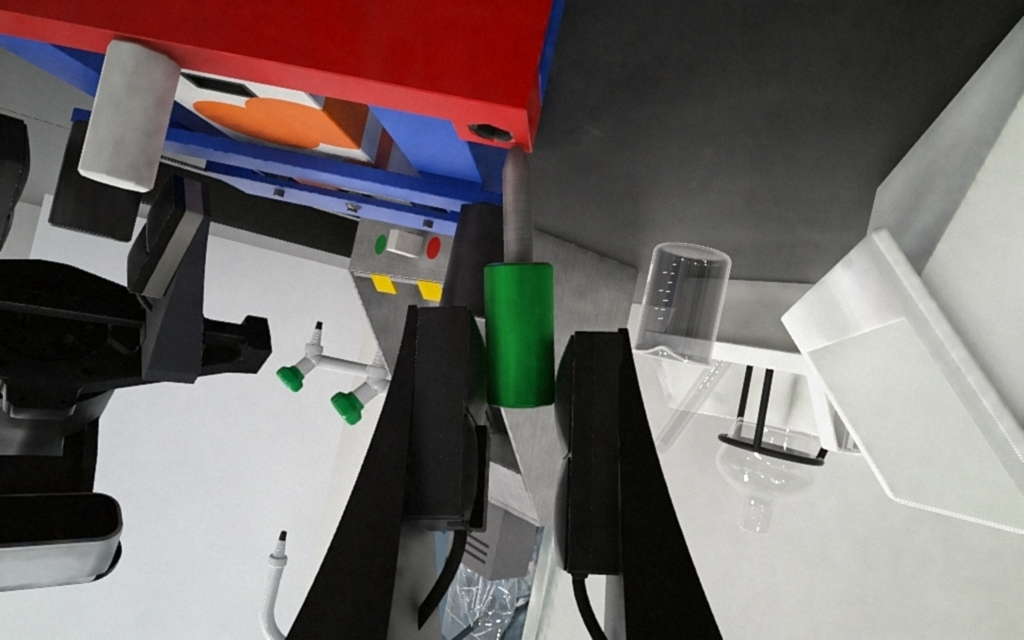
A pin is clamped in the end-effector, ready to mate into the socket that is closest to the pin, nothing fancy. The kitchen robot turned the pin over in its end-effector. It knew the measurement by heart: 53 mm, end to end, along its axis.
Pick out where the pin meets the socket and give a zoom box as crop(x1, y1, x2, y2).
crop(430, 80, 630, 280)
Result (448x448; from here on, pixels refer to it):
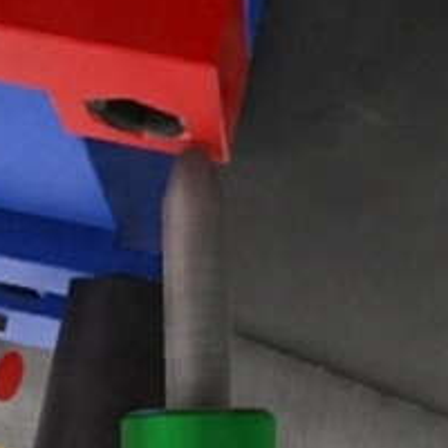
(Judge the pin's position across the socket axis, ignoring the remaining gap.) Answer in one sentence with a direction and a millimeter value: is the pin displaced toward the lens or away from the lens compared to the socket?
It is displaced 2.5 mm away from the lens.
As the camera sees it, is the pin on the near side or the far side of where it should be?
the far side
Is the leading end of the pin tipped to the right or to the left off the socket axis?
left
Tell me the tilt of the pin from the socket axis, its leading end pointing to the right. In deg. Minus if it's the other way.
-13.7
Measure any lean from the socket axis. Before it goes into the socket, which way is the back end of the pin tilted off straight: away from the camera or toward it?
The back end is tilted 2.5° away from the camera.
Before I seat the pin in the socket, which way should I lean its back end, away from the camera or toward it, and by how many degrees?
Toward the camera, by 2.5 degrees.
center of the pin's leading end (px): (193, 150)
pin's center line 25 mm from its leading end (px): (199, 423)
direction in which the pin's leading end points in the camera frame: [-0.02, -1.00, -0.03]
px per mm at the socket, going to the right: 11.2
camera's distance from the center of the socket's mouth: 13.3 cm
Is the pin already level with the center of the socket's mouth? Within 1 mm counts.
yes
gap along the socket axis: 0.7 mm
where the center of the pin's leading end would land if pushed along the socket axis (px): (195, 142)
